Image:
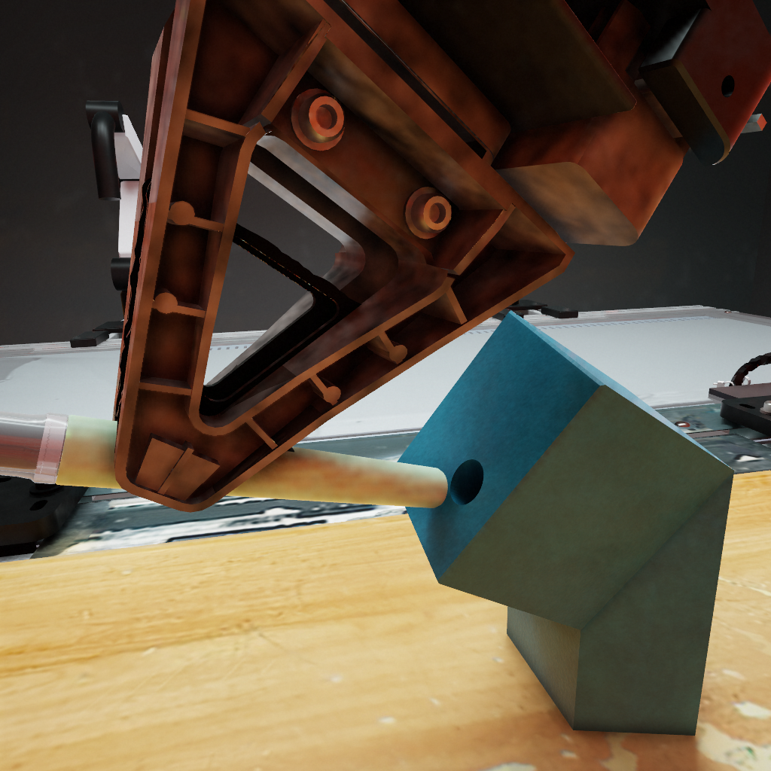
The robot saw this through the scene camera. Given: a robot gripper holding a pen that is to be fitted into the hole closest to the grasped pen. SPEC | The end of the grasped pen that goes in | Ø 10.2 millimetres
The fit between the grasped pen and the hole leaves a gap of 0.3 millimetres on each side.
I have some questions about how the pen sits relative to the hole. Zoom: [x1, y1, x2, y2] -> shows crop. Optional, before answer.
[300, 380, 530, 610]
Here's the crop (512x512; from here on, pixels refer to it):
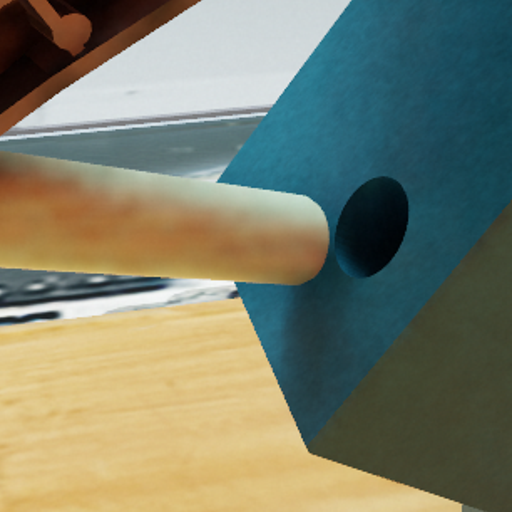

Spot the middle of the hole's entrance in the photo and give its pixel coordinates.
(370, 226)

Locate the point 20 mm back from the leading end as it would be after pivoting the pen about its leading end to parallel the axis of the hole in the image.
(155, 175)

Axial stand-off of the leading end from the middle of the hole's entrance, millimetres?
2.1 mm

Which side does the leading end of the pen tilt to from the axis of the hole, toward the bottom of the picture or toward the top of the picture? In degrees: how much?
up, 14 degrees

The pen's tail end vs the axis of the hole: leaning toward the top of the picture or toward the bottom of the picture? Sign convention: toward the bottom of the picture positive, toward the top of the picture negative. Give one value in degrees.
14

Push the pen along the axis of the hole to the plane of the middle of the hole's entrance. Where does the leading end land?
(320, 247)

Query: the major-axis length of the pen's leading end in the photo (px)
90 px

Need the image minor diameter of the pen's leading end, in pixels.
53 px

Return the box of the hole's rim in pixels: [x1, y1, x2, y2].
[334, 176, 408, 277]

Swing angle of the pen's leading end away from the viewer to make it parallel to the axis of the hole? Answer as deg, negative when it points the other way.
-2

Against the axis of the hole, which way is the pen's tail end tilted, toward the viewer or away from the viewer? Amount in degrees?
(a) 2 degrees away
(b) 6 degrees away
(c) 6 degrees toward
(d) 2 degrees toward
d

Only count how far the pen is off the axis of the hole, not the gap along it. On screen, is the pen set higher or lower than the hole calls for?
lower

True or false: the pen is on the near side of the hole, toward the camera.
False

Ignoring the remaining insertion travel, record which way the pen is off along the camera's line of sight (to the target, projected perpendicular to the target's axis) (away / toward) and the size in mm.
Away, 6.4 mm

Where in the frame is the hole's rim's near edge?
(402, 240)

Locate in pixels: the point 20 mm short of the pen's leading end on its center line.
(144, 223)

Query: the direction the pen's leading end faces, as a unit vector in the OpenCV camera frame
[0.84, 0.18, 0.51]

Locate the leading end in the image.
(306, 240)

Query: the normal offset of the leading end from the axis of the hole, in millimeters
7.6 mm
